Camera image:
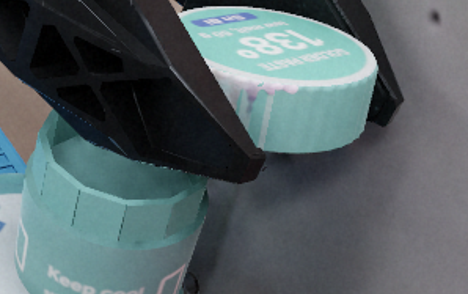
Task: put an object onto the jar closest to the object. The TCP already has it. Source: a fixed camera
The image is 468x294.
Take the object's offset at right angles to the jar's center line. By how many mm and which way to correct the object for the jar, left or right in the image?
20.5 mm left
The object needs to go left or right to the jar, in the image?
Left
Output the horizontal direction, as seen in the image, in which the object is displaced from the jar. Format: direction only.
right
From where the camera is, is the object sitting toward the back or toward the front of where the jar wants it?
back
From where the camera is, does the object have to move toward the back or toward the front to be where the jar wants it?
front
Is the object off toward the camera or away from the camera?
away from the camera
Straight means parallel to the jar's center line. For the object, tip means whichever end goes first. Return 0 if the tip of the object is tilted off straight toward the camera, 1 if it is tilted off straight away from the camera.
0
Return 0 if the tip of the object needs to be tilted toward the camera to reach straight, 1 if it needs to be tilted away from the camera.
1
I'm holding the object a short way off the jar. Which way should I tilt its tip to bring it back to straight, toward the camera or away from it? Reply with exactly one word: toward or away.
away
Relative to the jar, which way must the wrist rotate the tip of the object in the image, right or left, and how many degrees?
Left, 6 degrees
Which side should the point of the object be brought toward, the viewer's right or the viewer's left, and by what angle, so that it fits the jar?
The viewer's left, 6°
